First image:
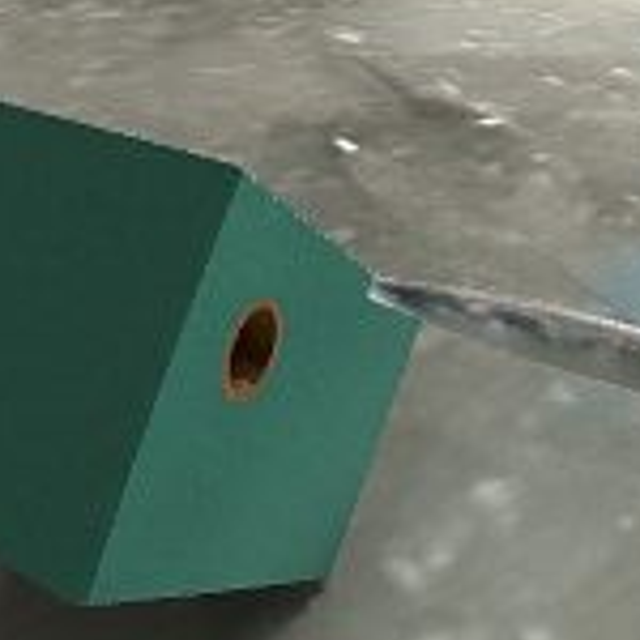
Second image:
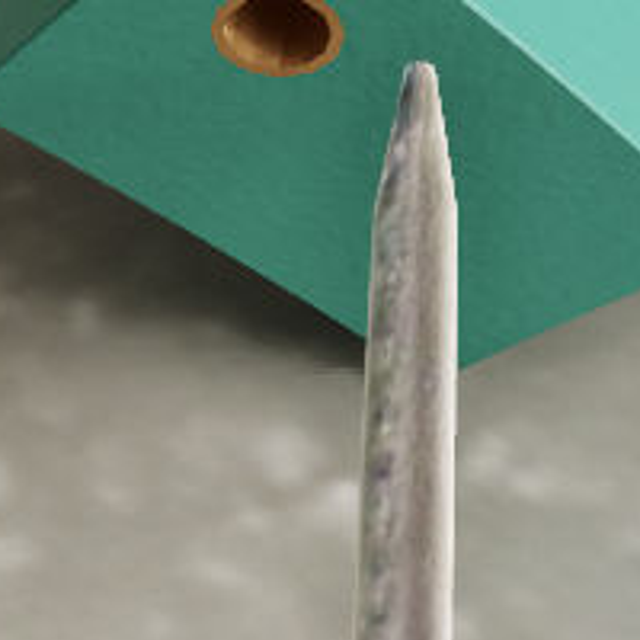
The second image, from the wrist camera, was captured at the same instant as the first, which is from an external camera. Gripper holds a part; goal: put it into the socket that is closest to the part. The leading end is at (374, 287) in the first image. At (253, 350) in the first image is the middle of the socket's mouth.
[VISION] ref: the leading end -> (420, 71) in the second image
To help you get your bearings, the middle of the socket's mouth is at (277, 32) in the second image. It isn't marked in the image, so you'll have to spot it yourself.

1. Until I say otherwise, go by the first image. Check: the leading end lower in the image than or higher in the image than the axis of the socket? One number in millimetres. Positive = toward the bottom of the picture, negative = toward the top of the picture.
-8.3
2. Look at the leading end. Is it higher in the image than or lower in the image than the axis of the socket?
Higher
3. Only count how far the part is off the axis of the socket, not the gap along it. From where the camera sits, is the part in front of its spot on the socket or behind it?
behind
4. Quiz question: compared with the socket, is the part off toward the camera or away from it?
Away from it
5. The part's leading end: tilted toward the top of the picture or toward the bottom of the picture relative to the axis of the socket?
Down
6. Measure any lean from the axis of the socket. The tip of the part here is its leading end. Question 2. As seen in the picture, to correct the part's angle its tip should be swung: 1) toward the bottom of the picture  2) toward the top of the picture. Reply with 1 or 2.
2
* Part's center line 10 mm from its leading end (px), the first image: (482, 317)
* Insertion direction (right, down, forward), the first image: [-0.91, -0.29, 0.31]
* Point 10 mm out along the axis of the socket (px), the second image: (264, 127)
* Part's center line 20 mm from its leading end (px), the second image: (413, 281)
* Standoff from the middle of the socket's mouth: 6.0 mm
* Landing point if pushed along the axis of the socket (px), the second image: (423, 16)
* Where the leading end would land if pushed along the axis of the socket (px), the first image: (313, 268)
